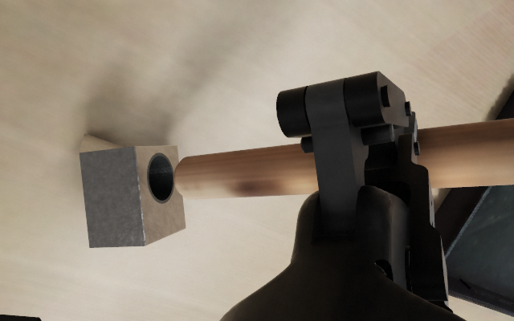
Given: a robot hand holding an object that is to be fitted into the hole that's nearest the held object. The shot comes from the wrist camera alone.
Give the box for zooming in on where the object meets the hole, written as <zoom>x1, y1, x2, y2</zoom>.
<zoom>90, 50, 320, 280</zoom>
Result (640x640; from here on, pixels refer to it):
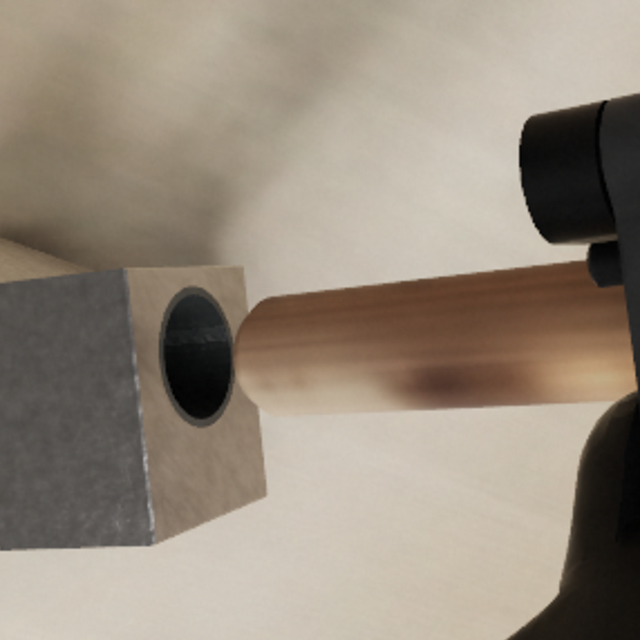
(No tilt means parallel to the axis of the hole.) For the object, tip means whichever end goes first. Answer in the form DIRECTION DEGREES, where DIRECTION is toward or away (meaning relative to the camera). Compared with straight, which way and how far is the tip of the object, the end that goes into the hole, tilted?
away 12.5
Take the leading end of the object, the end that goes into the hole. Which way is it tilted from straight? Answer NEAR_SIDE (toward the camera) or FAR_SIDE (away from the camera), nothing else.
FAR_SIDE
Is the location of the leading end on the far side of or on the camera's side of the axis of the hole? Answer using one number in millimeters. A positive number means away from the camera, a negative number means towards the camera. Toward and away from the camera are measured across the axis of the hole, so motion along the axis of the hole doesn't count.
0
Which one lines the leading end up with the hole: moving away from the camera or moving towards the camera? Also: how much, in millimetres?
0 mm
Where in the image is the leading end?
(266, 357)
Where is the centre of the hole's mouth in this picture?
(199, 356)
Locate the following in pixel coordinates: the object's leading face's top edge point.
(262, 304)
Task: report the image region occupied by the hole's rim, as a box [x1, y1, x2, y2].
[163, 294, 231, 419]
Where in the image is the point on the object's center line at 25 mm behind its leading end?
(357, 350)
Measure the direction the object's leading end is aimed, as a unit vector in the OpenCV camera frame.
[-0.86, 0.09, 0.51]
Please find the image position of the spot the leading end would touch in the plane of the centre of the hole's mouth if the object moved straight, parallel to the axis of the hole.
(198, 363)
